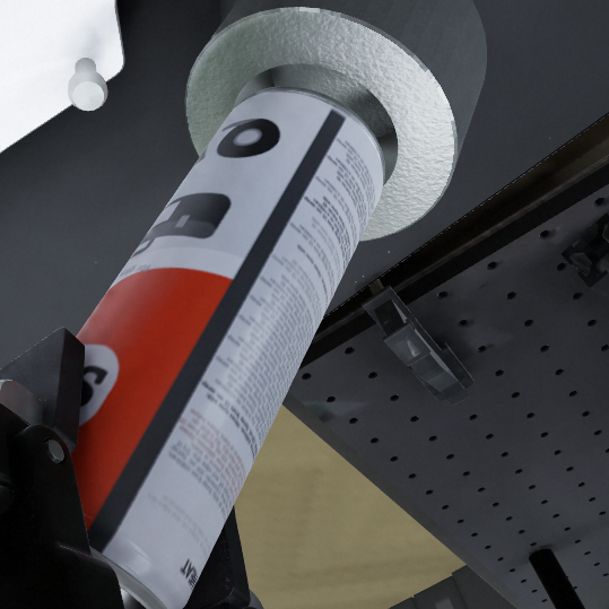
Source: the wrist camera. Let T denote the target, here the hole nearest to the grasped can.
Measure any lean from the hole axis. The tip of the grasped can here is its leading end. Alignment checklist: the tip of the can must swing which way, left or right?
left
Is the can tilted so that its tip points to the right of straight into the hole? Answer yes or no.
yes
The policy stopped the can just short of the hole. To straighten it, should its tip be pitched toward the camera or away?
Its tip should be pitched away from the camera.
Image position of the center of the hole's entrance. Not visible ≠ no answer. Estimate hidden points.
(311,140)
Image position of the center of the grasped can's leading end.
(303,157)
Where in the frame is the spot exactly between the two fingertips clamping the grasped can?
(119,426)
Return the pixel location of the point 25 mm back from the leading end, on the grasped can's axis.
(271,211)
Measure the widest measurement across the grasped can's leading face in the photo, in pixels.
168
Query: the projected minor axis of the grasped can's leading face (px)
124
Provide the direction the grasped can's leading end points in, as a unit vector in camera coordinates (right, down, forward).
[0.45, -0.74, 0.50]
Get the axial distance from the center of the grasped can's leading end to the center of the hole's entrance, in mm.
8
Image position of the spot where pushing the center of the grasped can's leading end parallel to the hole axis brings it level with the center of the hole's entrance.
(311,141)
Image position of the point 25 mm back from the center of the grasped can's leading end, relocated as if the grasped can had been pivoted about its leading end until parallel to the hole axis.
(275,211)
